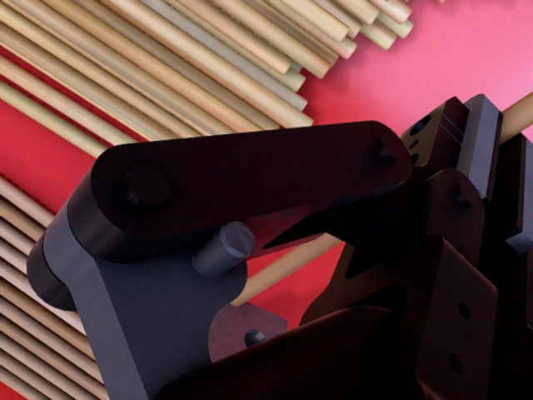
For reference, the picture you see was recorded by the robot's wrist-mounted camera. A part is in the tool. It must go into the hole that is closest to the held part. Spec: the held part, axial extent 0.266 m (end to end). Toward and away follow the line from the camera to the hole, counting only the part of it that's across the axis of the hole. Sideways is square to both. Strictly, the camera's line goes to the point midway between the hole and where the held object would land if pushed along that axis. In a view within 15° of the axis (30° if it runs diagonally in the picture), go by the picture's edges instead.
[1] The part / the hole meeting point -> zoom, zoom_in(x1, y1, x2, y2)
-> zoom_in(170, 220, 350, 400)
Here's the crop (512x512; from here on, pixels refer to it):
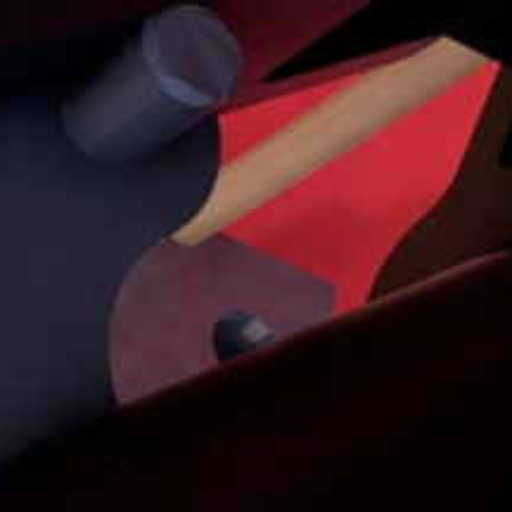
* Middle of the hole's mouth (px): [244, 345]
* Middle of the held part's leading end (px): [182, 223]
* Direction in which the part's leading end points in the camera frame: [-0.57, 0.46, 0.68]
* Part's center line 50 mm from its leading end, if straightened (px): [396, 45]
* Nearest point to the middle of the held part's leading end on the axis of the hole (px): [254, 339]
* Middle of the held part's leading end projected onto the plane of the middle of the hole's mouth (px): [173, 230]

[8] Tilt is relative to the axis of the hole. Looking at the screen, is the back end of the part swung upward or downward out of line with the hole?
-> downward
